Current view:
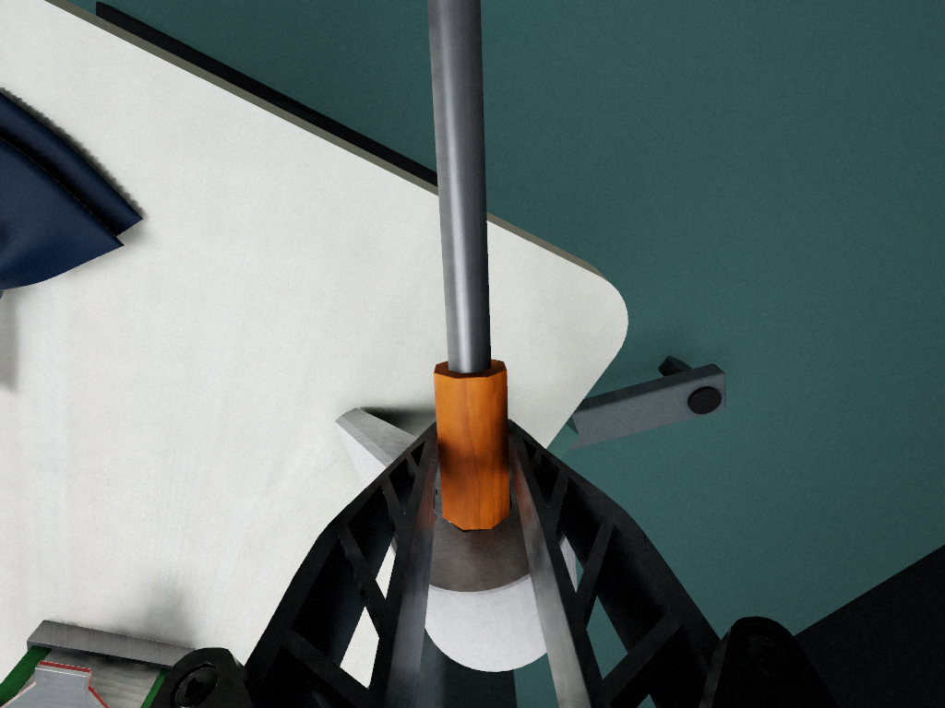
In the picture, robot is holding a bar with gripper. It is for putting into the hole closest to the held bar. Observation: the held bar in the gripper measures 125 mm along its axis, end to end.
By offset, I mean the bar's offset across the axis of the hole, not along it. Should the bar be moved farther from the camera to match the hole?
Yes
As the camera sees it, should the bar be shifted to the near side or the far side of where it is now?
the far side
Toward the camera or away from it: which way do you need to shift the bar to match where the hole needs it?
Away
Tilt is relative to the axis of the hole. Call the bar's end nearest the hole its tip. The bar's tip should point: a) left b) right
b
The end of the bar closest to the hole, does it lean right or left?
It leans left.
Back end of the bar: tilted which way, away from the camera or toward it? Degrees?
Away from the camera, 14°
